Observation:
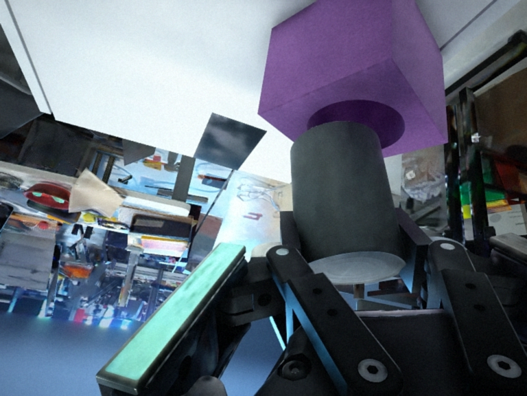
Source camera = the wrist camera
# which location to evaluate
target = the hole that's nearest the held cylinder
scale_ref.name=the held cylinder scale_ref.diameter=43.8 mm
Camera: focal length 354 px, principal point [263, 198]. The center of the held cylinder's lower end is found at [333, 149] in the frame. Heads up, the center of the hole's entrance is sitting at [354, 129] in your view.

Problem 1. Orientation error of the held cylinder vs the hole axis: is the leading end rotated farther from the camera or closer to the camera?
Farther
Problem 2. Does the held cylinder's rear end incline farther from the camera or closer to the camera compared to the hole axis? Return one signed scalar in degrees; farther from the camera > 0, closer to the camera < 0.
-6
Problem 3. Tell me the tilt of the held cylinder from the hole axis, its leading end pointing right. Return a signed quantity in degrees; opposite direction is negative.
-10
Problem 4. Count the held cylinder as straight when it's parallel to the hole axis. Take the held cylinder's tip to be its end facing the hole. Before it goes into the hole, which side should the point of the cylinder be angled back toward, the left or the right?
It should be angled back toward the right.
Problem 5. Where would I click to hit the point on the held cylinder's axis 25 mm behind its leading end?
[340, 192]
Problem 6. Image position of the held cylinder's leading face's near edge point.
[333, 120]
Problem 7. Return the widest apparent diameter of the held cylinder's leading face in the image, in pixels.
90
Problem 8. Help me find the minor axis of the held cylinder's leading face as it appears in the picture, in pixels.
53
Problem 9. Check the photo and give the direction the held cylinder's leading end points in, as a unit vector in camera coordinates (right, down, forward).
[-0.02, -0.87, 0.50]
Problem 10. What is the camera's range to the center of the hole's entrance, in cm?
18.8 cm
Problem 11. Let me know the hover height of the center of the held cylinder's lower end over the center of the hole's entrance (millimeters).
11.5
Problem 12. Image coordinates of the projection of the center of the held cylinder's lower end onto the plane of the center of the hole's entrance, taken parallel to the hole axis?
[335, 130]
